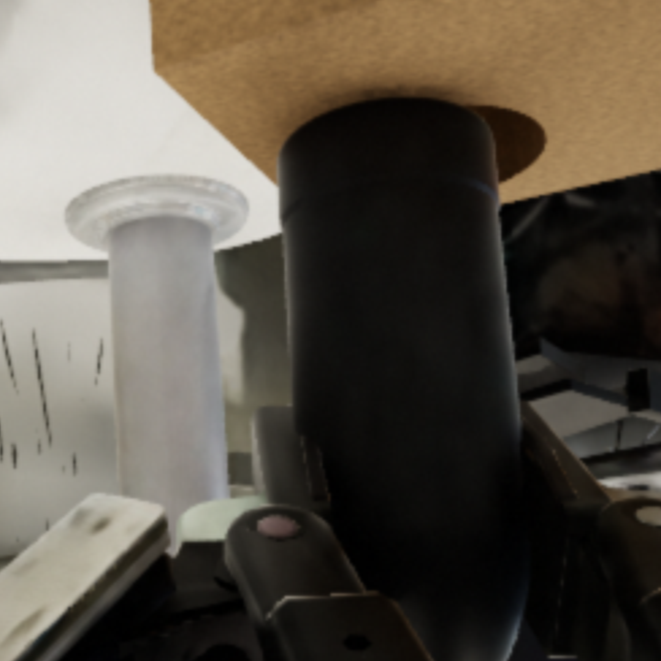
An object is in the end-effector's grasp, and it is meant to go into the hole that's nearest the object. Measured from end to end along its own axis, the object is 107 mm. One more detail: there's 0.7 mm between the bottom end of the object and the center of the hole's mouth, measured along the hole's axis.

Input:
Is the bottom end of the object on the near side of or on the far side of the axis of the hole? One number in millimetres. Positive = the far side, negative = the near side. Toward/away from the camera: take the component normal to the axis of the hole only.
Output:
-10.0

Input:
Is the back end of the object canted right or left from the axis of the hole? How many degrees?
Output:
1.0 deg left

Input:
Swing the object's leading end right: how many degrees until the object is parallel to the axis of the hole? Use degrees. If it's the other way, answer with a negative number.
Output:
-1.0

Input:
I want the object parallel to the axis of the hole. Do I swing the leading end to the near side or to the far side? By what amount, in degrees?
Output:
0.3 deg to the near side
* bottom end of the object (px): [382, 143]
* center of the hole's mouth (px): [432, 159]
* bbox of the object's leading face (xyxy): [277, 90, 491, 187]
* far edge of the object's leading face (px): [388, 185]
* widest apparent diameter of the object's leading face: 215 px
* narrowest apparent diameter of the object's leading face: 94 px
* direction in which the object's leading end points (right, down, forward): [-0.03, -0.98, 0.19]
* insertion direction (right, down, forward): [-0.05, -0.98, 0.19]
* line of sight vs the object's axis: 64.9 deg
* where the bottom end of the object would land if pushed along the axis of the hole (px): [382, 138]
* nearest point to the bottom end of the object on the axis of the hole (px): [432, 163]
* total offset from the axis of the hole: 12.2 mm
